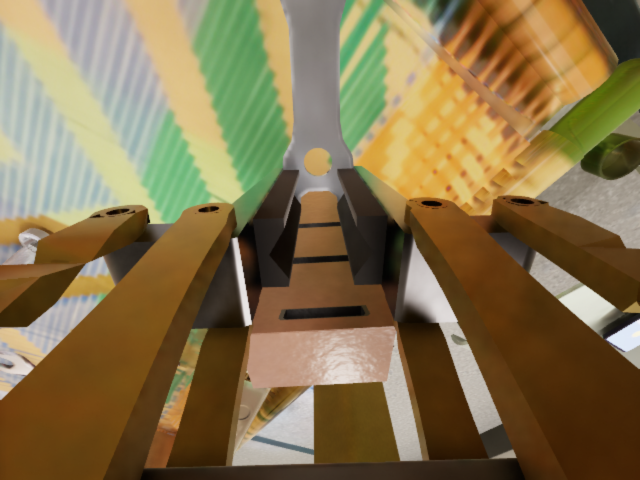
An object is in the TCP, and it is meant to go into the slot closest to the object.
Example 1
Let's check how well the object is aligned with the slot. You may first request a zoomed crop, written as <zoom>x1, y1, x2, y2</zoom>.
<zoom>140, 0, 520, 380</zoom>
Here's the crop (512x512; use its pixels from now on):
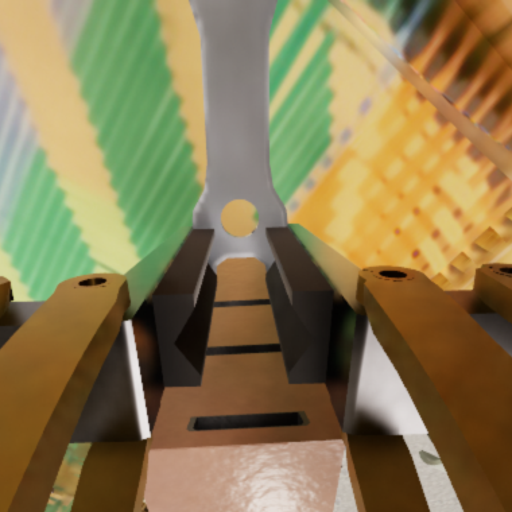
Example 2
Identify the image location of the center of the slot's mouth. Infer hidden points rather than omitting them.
(243, 349)
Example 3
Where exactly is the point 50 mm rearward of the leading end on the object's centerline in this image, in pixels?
(237, 135)
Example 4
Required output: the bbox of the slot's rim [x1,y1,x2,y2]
[200, 343, 287, 355]
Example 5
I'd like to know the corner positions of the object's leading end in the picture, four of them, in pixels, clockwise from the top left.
(205, 282), (279, 280), (279, 283), (204, 285)
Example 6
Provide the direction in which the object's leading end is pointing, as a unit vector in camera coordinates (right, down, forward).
[0.03, 0.86, 0.50]
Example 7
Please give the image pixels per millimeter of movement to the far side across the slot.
1.4
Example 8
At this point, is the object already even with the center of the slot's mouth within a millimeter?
no
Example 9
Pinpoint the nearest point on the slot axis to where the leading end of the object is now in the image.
(240, 282)
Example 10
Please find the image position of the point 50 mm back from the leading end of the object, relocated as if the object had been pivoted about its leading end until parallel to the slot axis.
(234, 136)
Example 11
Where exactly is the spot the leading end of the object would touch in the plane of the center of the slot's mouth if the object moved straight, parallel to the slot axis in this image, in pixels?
(244, 349)
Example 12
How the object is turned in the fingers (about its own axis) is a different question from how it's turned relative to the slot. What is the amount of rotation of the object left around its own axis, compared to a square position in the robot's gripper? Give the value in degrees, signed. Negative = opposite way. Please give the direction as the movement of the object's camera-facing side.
+1
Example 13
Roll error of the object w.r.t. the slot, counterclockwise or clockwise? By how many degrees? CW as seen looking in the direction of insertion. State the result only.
clockwise, 2 degrees
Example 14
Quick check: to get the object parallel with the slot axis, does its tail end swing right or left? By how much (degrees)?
left, 1 degree
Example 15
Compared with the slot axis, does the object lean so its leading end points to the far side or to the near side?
near side
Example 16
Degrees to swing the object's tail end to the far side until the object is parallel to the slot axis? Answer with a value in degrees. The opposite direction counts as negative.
-3
